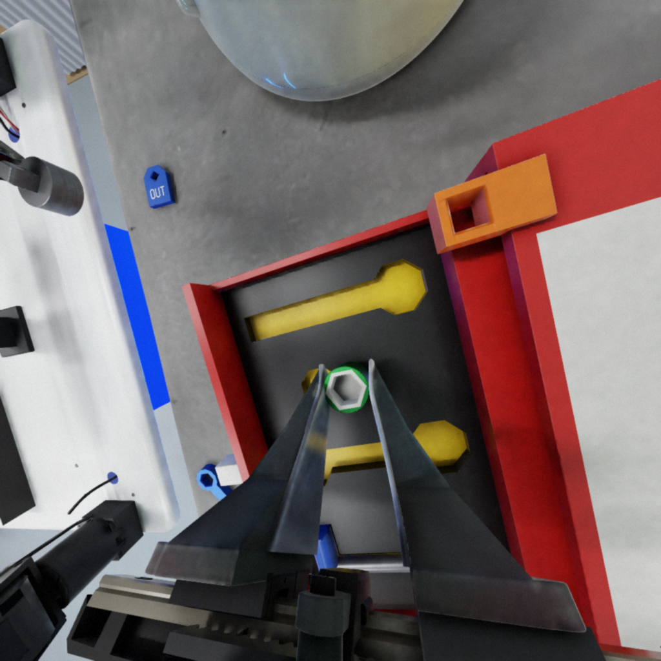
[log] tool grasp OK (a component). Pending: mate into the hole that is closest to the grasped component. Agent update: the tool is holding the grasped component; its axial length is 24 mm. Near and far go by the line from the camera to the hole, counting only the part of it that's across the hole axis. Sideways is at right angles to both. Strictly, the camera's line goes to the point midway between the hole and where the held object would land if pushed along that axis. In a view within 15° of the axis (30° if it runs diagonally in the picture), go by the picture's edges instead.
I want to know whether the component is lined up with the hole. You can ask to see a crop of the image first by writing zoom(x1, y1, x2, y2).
zoom(290, 300, 450, 460)
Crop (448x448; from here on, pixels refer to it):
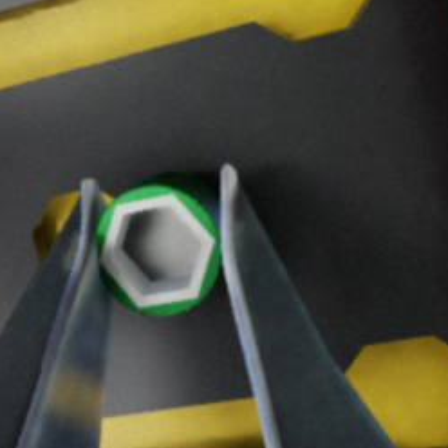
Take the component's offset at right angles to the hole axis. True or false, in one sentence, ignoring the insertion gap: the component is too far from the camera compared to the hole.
False, it is not too far from the camera.
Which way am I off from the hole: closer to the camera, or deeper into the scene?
Closer to the camera.
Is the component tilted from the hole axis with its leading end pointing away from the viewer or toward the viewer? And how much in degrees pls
7° away
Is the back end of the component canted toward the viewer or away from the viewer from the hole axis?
Toward
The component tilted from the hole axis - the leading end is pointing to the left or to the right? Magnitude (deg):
5° right
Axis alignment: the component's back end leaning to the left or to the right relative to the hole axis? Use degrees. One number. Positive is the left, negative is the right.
+5
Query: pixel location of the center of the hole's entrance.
[88, 244]
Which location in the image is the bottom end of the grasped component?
[173, 225]
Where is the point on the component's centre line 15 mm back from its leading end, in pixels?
[163, 239]
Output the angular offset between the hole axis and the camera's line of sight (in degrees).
25
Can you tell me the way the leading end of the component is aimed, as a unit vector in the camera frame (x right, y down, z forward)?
[0.22, 0.04, 0.98]
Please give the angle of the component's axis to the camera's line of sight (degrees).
13
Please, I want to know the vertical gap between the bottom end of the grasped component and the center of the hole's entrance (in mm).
3.6
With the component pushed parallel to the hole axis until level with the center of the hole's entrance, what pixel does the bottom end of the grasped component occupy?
[174, 219]
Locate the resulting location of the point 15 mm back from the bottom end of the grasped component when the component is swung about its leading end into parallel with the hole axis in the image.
[165, 252]
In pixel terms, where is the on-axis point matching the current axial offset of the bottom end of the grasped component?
[84, 251]
